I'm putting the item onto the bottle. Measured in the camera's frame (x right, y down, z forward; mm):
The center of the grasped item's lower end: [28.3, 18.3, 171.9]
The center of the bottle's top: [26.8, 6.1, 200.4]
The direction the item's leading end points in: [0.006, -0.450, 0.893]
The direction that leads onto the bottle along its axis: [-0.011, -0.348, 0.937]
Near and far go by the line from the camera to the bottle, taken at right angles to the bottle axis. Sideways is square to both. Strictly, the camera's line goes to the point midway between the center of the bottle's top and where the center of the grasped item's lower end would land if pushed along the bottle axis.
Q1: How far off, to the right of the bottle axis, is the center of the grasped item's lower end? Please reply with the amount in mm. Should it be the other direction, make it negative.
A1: 0.5
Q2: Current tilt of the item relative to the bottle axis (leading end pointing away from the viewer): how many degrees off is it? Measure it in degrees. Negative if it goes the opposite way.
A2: -6
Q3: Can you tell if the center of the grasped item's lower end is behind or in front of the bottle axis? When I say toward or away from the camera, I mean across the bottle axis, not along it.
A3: behind
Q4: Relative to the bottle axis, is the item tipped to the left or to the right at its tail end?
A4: left
